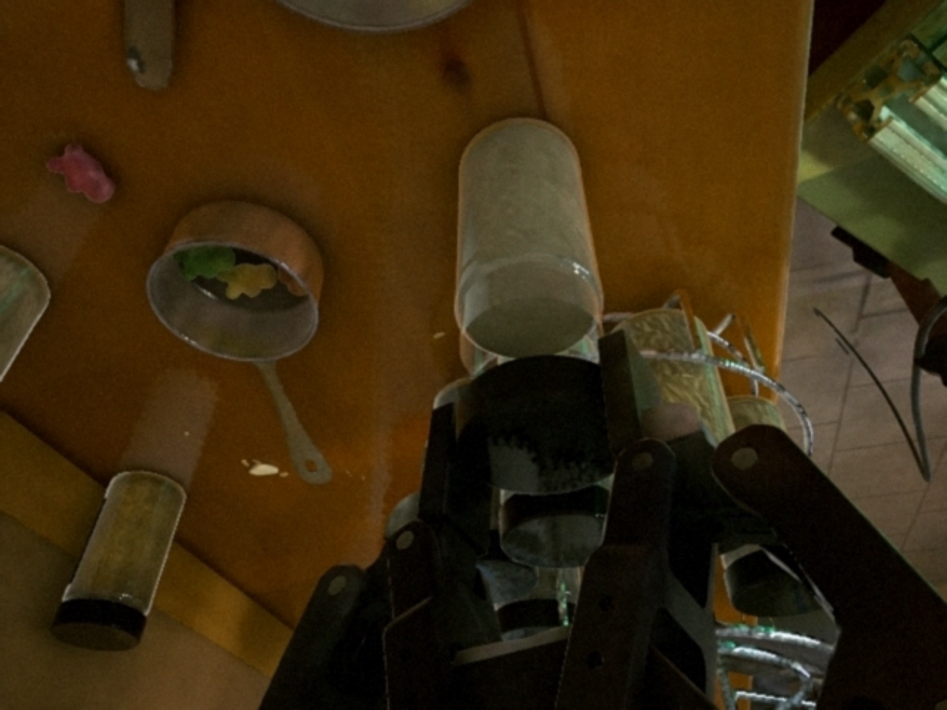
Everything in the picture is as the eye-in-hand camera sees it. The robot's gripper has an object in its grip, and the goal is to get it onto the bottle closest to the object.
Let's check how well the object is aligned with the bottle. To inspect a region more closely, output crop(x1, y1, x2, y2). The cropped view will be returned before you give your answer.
crop(390, 200, 720, 530)
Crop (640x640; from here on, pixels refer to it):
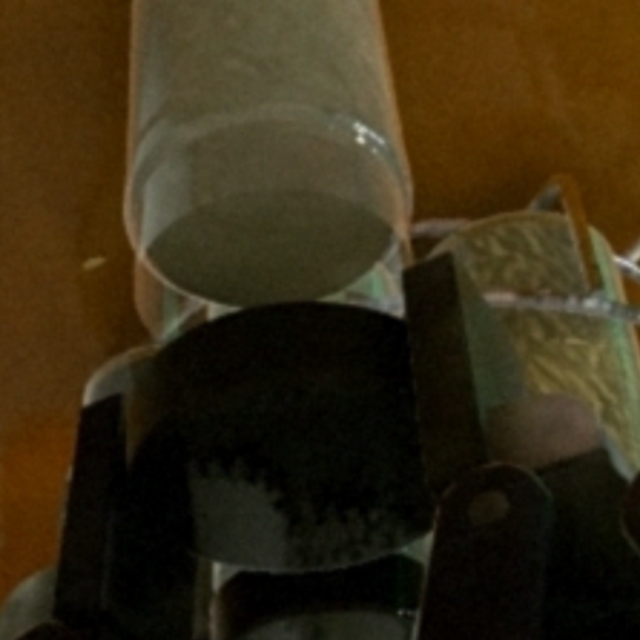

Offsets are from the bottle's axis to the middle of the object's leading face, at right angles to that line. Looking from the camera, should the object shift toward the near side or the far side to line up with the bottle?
Near side

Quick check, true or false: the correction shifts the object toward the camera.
True

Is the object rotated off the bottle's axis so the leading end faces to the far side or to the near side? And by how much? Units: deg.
0°
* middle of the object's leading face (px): [294, 409]
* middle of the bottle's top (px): [269, 226]
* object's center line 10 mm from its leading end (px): [299, 471]
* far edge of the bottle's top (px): [275, 309]
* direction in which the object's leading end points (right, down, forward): [-0.01, -0.75, 0.66]
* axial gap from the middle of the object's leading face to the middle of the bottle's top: 32.3 mm
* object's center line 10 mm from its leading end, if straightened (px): [298, 471]
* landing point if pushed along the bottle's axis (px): [280, 238]
